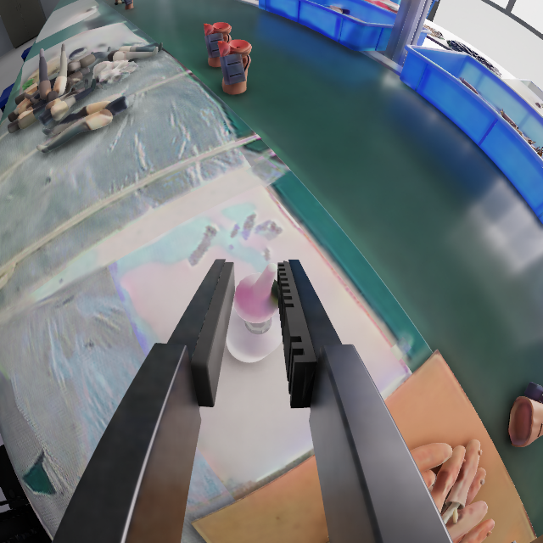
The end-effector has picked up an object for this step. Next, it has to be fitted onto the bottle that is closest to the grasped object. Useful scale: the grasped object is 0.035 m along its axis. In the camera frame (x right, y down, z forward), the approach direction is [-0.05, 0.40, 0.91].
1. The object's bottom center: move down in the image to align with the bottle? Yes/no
no

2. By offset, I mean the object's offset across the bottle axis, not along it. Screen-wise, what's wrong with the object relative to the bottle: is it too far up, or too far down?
It's too far down on the screen.

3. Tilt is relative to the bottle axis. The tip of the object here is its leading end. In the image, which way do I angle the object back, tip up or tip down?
Tip down

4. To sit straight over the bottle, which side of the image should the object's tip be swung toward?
Right

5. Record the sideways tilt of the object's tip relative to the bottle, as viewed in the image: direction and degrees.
Left, 6°

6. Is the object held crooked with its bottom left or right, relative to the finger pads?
left
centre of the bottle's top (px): (257, 318)
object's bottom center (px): (255, 301)
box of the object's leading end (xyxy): [233, 280, 277, 323]
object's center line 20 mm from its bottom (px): (262, 285)
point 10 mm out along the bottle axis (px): (258, 313)

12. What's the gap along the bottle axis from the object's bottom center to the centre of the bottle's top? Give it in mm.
Unclear from nearly end-on: probably 29 to 44 mm. A look from the side would settle it.
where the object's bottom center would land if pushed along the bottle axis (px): (255, 323)
